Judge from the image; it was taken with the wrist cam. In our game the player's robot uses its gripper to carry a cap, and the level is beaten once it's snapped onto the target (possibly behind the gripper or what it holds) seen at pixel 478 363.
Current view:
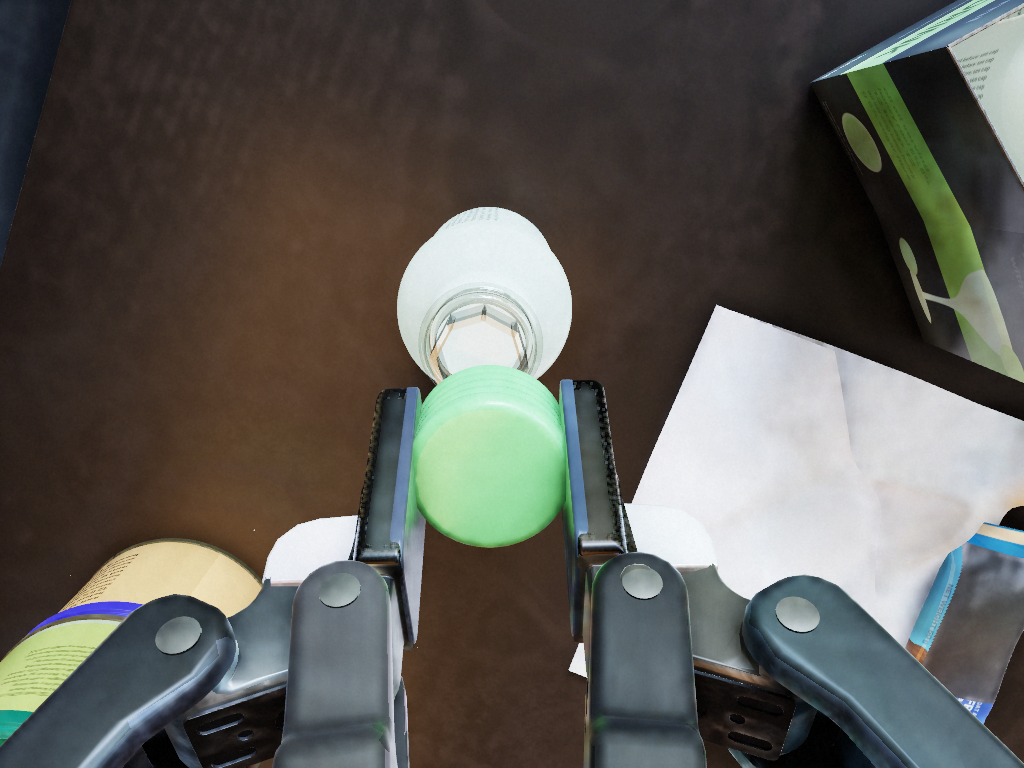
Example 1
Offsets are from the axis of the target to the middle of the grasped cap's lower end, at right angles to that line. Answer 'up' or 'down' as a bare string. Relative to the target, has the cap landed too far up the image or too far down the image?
down
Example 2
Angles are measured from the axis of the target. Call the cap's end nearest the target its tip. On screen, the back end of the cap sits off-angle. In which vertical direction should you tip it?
Up
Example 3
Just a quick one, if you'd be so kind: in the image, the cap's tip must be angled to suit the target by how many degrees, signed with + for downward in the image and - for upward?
+5.6°
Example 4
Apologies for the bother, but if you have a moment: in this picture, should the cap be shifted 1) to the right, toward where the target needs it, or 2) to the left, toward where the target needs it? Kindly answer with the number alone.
2
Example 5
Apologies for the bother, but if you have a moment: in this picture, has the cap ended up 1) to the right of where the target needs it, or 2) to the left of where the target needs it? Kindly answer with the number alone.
1
